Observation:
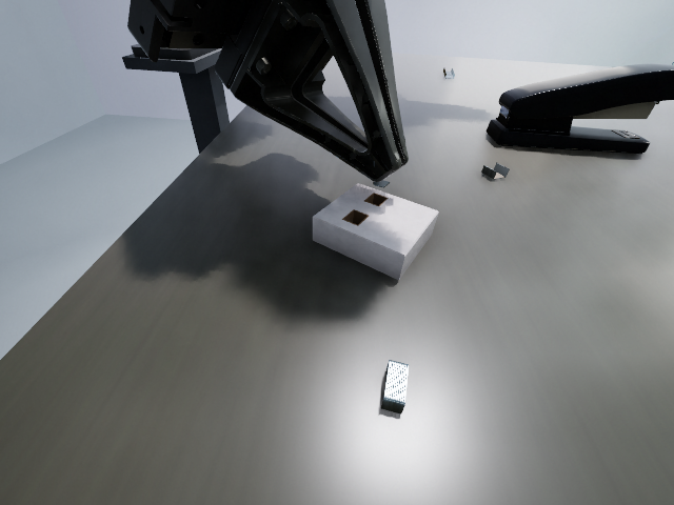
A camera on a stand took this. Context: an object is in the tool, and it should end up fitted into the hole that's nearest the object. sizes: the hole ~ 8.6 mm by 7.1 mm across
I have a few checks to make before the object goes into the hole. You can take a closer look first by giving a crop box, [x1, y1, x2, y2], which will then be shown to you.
[320, 140, 430, 250]
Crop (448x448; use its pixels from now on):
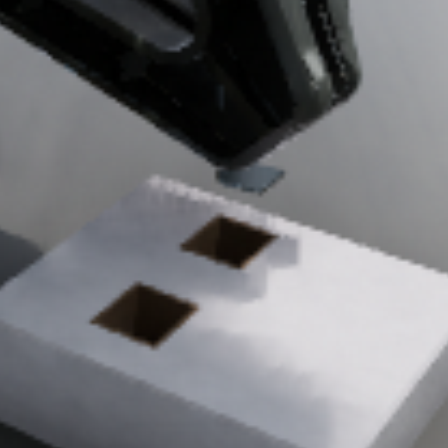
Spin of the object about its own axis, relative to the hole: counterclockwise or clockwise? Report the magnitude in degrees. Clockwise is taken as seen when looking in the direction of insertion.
Unclear from this view: somewhere between 8 degrees clockwise and 24 degrees counterclockwise. A closer look or another angle would help.
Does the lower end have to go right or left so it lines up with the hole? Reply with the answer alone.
left
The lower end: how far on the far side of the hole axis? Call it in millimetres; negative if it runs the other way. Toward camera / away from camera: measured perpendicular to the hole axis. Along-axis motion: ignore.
3.1
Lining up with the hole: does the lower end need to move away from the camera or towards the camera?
towards
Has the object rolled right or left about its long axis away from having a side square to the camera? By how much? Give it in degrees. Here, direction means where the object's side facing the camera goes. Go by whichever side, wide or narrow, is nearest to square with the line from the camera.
Hard to tell from this view: somewhere between 46 degrees left and 15 degrees left. I'd look again from closer, or from another side.
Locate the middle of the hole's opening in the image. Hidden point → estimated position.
(229, 241)
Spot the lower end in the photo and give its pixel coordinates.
(251, 180)
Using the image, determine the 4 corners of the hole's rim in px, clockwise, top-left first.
(184, 246), (220, 217), (273, 235), (239, 267)
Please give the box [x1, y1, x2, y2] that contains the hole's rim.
[184, 217, 273, 267]
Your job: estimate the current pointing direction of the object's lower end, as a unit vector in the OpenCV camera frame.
[-0.01, 0.83, 0.56]
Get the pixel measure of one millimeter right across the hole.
8.7
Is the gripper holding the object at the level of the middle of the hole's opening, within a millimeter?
no
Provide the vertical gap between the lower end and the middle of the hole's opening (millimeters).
6.5
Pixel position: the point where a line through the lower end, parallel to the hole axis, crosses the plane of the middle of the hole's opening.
(243, 229)
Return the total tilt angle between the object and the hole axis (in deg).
7
